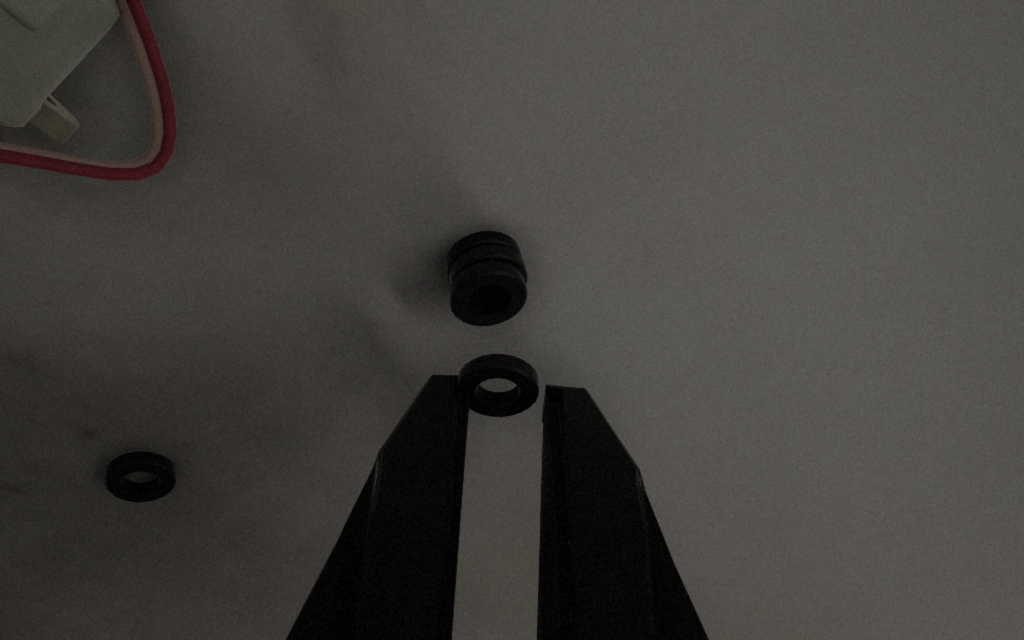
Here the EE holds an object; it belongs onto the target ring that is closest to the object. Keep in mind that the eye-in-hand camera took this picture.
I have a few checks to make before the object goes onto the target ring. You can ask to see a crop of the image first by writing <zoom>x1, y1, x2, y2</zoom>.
<zoom>360, 250, 580, 470</zoom>
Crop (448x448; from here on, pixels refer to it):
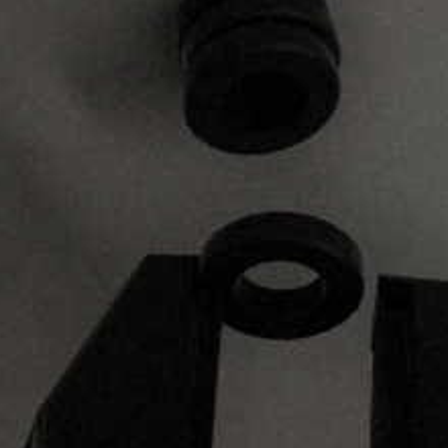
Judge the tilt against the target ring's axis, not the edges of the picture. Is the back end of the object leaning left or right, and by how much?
Left, 11°
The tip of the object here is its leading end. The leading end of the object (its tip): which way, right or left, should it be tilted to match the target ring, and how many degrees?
Left, 11°
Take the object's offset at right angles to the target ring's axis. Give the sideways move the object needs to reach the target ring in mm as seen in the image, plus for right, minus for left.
+1.1 mm
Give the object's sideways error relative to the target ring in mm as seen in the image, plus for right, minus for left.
-1.1 mm
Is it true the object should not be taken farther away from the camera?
Yes
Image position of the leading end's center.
[281, 262]
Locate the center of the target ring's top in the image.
[263, 103]
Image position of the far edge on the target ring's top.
[275, 156]
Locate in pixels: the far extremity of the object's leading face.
[293, 313]
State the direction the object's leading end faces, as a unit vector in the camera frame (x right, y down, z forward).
[0.01, -0.74, 0.68]
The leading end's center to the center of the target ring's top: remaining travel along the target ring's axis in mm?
9.6 mm
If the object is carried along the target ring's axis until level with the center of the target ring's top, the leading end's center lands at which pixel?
[253, 142]
